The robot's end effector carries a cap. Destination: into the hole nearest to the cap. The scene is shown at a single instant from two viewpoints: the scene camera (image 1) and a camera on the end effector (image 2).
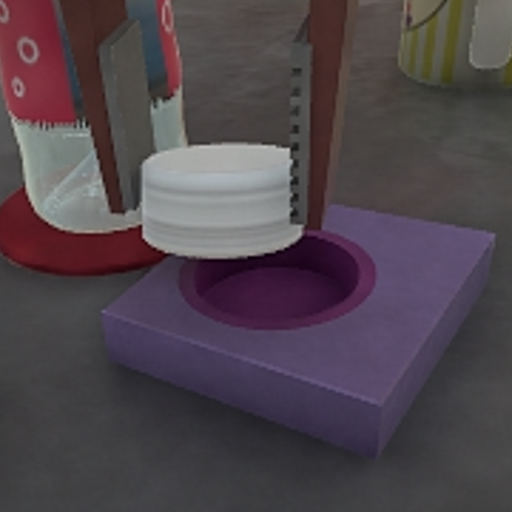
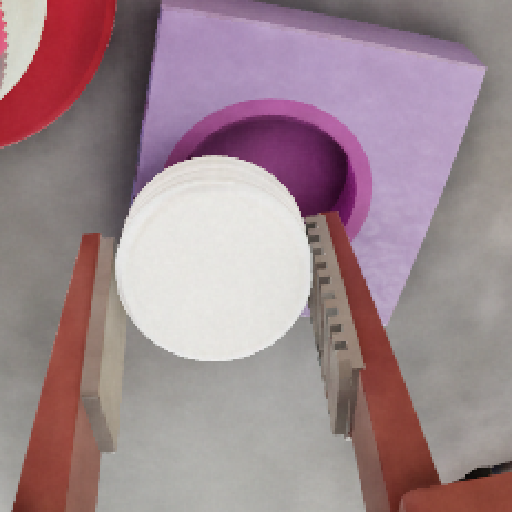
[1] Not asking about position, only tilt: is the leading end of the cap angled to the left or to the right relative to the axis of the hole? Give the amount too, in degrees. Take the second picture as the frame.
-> 0 deg
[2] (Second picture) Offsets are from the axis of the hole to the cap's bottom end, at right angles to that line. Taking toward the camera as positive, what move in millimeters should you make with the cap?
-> 2.7 mm
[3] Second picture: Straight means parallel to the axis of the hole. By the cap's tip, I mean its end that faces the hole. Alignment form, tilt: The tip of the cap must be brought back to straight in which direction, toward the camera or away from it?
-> The tip must be brought back 13° toward the camera.
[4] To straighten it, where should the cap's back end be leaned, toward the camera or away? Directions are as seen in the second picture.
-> It should be leaned away from the camera.
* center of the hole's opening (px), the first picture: (274, 272)
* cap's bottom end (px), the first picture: (221, 233)
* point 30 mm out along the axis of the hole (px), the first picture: (272, 164)
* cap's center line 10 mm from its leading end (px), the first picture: (221, 194)
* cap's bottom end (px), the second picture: (214, 242)
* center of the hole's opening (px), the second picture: (266, 197)
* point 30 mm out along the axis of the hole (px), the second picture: (278, 277)
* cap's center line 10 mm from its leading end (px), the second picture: (214, 260)
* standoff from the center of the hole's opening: 12.1 mm
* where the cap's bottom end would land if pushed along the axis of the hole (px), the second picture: (213, 212)
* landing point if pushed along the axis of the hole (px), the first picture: (223, 274)
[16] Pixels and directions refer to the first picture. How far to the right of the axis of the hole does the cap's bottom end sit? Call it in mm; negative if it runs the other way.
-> -12.9
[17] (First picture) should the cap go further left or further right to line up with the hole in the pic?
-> further right
